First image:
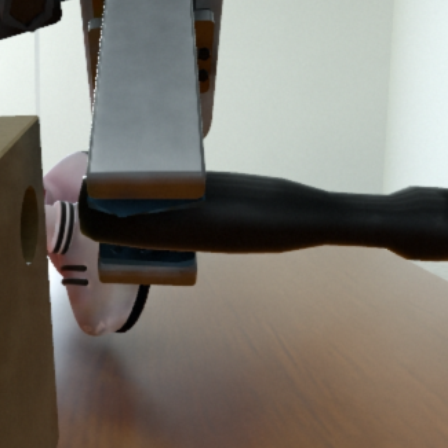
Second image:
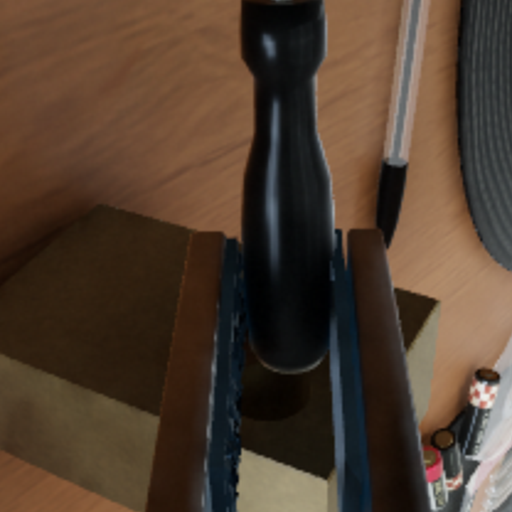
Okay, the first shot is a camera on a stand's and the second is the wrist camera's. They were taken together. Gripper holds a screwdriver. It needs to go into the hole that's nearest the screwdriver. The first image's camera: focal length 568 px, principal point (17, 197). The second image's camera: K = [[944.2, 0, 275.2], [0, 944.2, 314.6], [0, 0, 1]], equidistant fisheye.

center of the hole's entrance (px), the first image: (30, 224)
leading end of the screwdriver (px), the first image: (78, 204)
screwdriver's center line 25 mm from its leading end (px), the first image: (211, 211)
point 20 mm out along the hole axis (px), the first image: (128, 227)
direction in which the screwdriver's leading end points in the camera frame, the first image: [-0.96, -0.05, 0.27]
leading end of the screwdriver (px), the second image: (290, 357)
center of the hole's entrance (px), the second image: (268, 390)
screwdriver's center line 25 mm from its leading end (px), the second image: (288, 238)
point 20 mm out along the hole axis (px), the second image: (266, 307)
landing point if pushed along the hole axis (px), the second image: (291, 398)
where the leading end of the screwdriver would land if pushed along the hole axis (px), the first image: (28, 203)
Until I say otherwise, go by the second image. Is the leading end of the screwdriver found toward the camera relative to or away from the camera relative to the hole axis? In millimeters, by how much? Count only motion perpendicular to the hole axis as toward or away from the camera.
toward, 2.2 mm
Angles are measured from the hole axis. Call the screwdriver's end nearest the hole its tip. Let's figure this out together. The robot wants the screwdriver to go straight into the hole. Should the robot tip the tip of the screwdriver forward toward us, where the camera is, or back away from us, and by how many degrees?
Back away from us, 3 degrees.
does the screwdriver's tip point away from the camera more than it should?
no
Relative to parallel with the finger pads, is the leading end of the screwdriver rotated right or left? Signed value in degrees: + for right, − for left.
1
